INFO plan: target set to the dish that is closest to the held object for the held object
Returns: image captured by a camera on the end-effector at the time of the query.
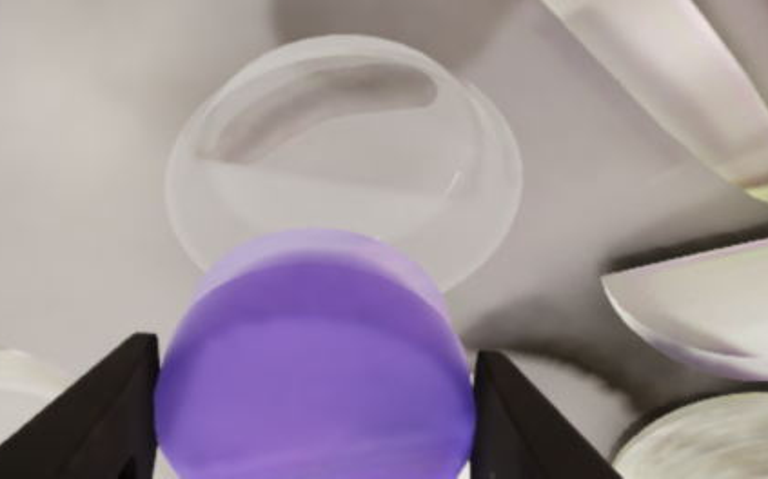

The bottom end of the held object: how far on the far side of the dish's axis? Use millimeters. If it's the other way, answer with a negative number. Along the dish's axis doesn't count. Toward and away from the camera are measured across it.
0
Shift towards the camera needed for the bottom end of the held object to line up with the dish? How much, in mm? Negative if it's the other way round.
0
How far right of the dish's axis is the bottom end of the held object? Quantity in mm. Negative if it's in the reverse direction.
-5
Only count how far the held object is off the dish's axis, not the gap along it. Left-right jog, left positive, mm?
-5 mm
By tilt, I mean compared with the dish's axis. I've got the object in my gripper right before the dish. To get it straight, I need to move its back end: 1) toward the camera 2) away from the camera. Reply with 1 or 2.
2
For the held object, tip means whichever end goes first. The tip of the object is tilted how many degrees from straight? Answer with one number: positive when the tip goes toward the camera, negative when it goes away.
-8.2°
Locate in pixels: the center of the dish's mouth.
(343, 197)
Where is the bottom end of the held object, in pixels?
(317, 334)
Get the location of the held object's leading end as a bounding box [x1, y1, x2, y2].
[186, 228, 450, 427]
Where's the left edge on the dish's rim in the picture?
(175, 206)
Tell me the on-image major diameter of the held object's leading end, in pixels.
264 px
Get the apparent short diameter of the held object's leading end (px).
199 px
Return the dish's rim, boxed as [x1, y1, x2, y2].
[176, 57, 511, 310]
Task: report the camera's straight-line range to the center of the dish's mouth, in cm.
15.3 cm
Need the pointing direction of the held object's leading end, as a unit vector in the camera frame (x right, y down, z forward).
[0.06, -0.47, 0.88]
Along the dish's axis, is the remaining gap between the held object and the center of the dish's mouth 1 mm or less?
No
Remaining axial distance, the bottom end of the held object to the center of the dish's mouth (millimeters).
30 mm
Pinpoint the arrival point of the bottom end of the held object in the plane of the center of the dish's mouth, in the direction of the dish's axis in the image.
(312, 196)
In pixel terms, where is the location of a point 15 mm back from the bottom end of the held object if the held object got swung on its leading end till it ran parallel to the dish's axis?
(321, 426)
